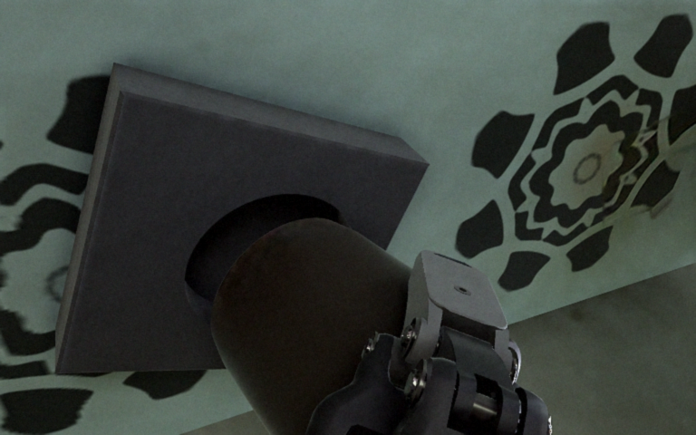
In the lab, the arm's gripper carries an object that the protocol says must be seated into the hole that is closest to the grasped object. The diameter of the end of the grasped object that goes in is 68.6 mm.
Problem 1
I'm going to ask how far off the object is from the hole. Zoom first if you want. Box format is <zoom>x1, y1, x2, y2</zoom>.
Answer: <zoom>70, 75, 430, 435</zoom>
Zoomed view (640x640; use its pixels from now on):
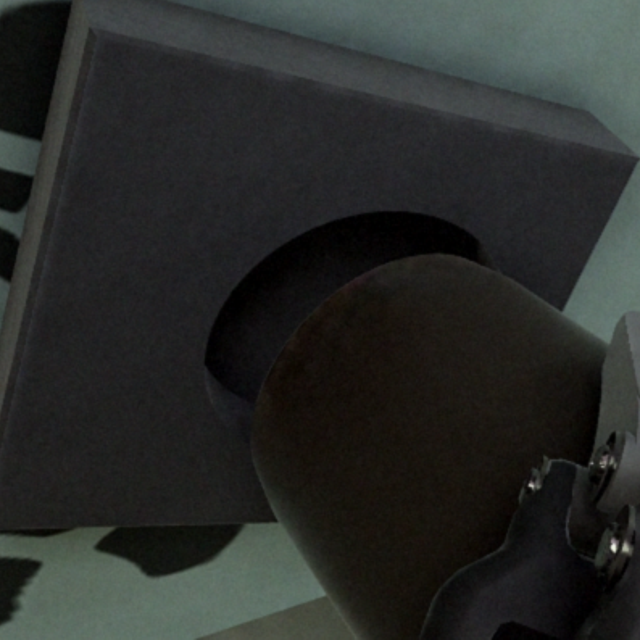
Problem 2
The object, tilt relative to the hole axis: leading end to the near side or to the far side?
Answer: Near side
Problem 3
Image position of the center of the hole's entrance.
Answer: (364, 345)
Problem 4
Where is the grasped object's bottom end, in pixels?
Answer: (383, 381)
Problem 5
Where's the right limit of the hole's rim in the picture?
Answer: (502, 277)
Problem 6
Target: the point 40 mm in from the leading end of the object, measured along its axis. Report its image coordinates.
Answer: (502, 499)
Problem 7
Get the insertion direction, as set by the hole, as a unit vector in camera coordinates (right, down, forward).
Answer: [-0.40, -0.54, 0.75]
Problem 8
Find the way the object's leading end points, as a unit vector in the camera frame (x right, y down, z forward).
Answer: [-0.63, -0.47, 0.62]
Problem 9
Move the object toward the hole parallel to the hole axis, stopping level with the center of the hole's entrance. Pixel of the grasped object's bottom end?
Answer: (365, 344)
